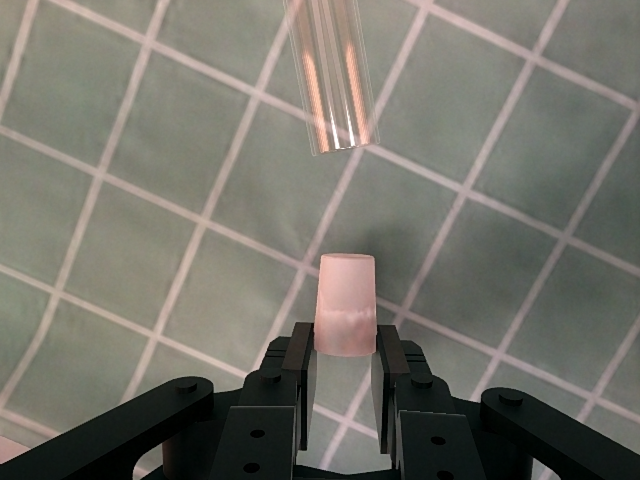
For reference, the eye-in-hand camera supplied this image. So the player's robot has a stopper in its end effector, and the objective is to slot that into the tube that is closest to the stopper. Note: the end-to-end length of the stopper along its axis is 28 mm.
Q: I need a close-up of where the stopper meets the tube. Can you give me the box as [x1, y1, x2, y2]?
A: [170, 120, 470, 420]
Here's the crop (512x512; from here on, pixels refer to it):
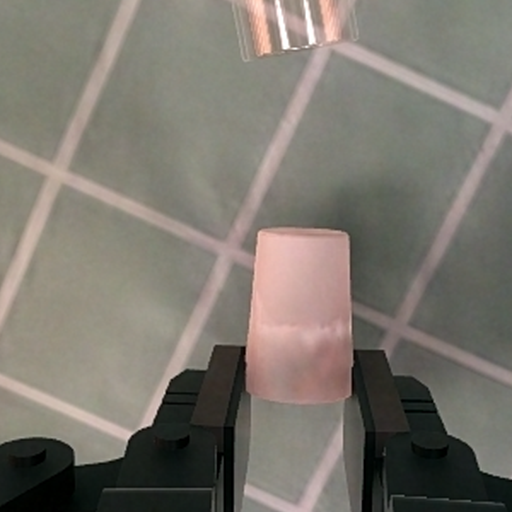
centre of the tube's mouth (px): (300, 50)
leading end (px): (303, 230)
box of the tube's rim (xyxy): [247, 40, 354, 60]
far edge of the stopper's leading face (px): (302, 227)
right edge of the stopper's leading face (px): (349, 232)
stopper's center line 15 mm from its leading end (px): (300, 315)
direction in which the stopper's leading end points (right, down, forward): [0.03, -1.00, -0.04]
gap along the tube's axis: 31 mm
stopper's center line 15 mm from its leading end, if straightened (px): (318, 311)
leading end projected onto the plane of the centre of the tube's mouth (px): (271, 56)

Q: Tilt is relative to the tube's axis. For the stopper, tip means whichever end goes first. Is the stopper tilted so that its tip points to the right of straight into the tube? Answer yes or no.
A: yes

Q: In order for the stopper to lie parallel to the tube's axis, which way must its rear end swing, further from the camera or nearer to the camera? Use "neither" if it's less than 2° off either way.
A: further
